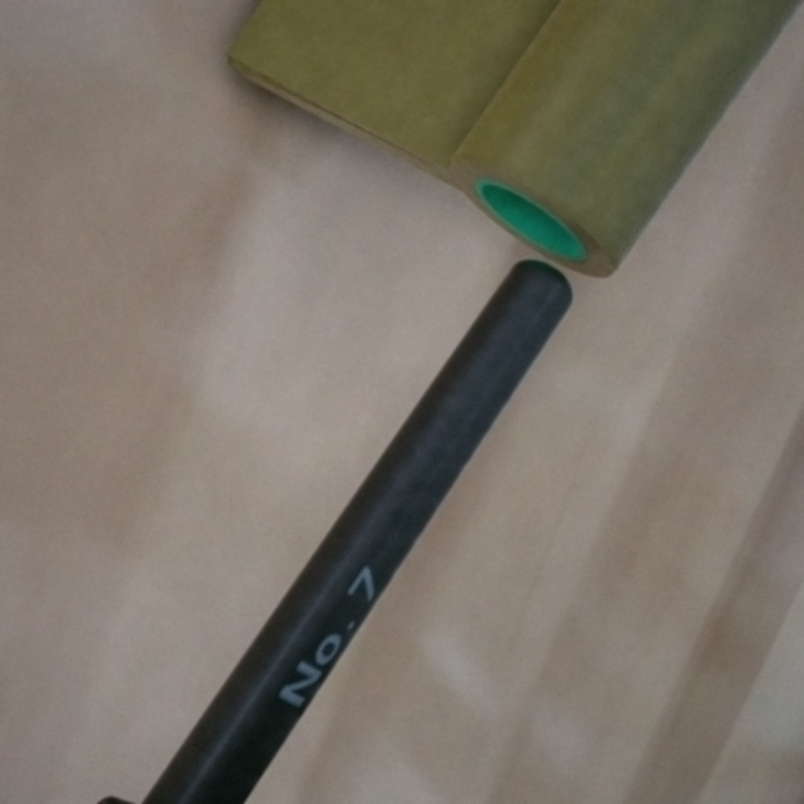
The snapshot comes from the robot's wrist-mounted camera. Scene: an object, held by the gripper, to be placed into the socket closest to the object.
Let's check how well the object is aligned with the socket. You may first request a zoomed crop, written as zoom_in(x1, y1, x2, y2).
zoom_in(300, 180, 730, 610)
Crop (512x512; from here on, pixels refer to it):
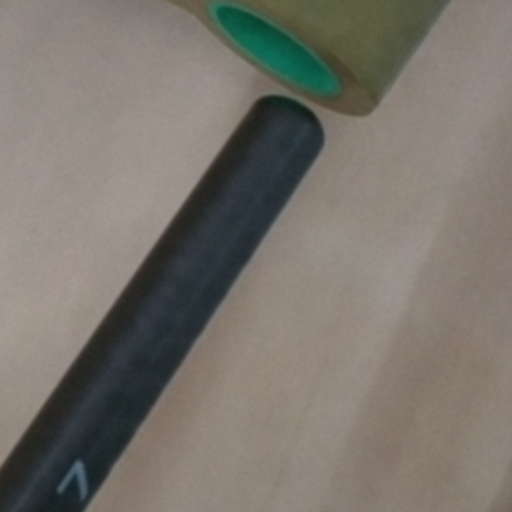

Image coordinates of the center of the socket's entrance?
(273, 49)

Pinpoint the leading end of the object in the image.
(300, 107)

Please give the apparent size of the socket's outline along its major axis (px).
139

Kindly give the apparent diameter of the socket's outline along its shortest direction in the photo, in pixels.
35

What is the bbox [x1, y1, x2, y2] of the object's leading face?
[266, 81, 335, 131]

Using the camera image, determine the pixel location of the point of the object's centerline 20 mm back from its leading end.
(169, 301)

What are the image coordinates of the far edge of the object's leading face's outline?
(291, 118)

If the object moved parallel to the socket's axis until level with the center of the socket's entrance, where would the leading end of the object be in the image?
(322, 76)

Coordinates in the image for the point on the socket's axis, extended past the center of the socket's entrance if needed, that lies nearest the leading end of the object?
(252, 79)

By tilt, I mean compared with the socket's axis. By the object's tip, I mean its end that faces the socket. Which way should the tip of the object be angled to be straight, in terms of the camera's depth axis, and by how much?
Toward the camera, 8°

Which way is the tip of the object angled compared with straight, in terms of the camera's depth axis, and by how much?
Away from the camera, 8°

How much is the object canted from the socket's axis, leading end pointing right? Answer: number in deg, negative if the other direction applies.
-1

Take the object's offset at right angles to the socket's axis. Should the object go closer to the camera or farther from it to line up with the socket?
Farther

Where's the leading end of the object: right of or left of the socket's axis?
right

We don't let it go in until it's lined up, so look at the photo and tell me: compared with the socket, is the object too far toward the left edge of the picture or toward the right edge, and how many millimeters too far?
Toward the right edge, 4.7 mm

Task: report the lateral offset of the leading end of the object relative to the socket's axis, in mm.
5.0
